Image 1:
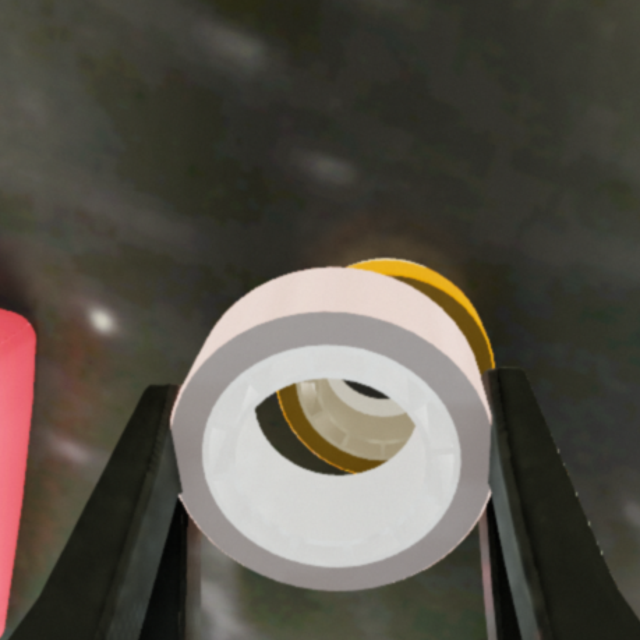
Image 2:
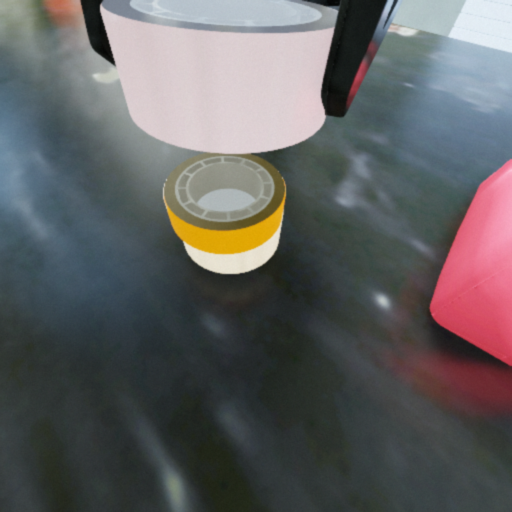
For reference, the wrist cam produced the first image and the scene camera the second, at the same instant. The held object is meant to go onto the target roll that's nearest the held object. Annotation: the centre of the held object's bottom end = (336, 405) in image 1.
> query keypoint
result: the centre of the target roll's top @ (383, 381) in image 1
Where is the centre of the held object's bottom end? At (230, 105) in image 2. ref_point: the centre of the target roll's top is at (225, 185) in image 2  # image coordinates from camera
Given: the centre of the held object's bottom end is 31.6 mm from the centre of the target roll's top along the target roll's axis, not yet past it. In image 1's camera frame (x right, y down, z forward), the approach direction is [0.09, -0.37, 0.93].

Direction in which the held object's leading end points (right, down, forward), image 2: [-0.05, 0.65, 0.76]
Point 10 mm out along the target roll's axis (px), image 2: (223, 160)
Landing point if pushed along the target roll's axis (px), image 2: (234, 205)

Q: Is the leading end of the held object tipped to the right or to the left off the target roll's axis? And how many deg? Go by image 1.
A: Left, 1 degree
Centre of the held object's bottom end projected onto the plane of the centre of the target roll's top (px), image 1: (346, 343)
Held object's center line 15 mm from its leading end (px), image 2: (228, 21)

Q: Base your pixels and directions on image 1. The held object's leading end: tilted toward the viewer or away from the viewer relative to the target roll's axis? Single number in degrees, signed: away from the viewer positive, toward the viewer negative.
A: -5

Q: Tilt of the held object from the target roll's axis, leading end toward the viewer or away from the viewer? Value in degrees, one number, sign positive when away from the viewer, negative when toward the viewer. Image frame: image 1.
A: -5

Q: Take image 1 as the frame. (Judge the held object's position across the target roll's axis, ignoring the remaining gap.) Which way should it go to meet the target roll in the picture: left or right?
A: Right

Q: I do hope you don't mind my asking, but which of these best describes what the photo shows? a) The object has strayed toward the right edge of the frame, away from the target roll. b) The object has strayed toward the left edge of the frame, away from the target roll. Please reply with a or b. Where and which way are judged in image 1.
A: b

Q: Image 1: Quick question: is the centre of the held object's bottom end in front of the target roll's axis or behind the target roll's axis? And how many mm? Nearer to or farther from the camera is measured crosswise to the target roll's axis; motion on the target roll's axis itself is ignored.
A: In front, 7 mm

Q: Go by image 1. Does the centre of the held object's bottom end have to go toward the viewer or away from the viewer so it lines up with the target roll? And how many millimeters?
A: Away, 7 mm
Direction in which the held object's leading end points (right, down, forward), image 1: [0.08, -0.45, 0.89]
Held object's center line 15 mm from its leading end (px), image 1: (330, 455)
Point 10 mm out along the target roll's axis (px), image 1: (383, 400)

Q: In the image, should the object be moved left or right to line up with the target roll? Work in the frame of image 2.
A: Left

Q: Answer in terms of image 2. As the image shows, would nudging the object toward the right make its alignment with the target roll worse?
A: Yes
